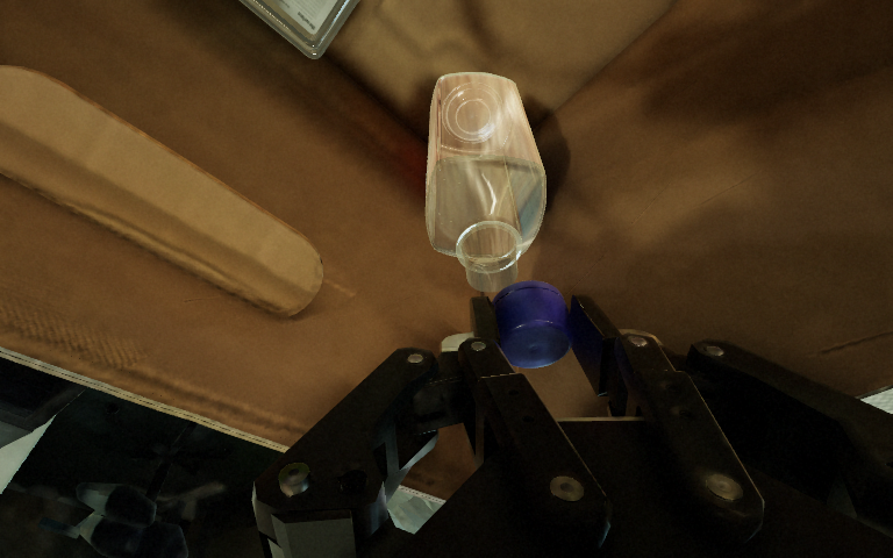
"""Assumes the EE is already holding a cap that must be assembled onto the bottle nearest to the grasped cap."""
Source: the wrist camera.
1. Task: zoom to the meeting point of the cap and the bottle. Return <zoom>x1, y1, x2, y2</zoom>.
<zoom>430, 170, 610, 350</zoom>
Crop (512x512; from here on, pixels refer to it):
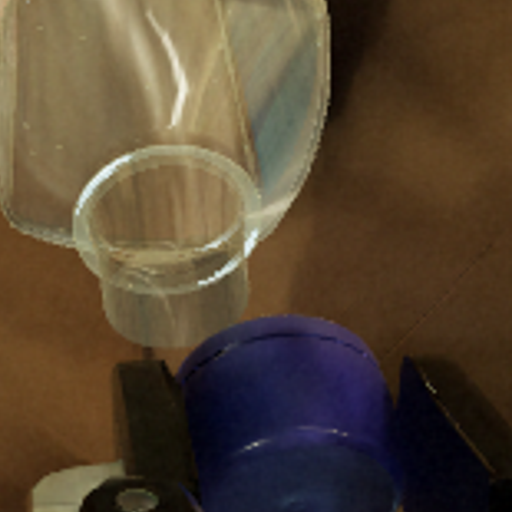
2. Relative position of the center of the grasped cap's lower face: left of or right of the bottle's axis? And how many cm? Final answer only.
1.24 cm right
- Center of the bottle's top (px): (176, 299)
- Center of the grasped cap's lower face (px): (273, 386)
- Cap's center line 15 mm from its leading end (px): (289, 466)
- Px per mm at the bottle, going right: 6.3
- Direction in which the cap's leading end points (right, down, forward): [-0.01, -0.69, 0.73]
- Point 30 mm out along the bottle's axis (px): (194, 445)
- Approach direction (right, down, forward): [-0.01, -0.69, 0.72]
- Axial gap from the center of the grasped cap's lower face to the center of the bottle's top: 2.12 cm
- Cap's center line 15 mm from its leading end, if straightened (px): (289, 467)
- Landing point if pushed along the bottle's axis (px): (254, 286)
